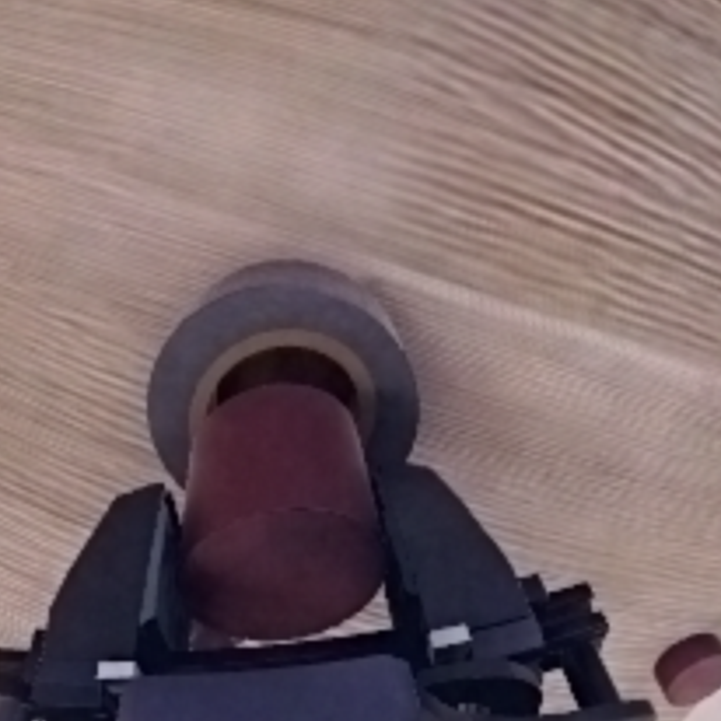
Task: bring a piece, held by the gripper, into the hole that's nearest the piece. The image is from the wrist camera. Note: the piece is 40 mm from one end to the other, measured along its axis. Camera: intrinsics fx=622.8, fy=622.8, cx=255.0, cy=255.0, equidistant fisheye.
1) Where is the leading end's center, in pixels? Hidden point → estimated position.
(273, 453)

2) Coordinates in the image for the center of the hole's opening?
(281, 419)

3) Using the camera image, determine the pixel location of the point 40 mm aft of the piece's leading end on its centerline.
(281, 584)

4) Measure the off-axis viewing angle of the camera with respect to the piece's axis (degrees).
38 deg

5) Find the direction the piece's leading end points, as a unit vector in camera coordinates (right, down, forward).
[-0.01, -0.34, 0.94]

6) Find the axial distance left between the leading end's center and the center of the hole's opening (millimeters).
15.0 mm

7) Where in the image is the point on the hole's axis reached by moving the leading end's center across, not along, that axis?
(278, 446)

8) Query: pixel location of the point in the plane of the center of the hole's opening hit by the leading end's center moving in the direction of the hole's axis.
(276, 426)

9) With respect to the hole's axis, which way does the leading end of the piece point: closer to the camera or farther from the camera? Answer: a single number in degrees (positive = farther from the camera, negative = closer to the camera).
-9

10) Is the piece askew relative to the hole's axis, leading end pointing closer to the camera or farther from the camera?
closer

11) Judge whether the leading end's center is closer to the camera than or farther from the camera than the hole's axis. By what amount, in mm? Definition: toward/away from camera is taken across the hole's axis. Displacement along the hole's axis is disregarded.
farther, 1.9 mm

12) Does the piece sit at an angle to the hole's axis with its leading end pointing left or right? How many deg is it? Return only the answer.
left, 7 deg
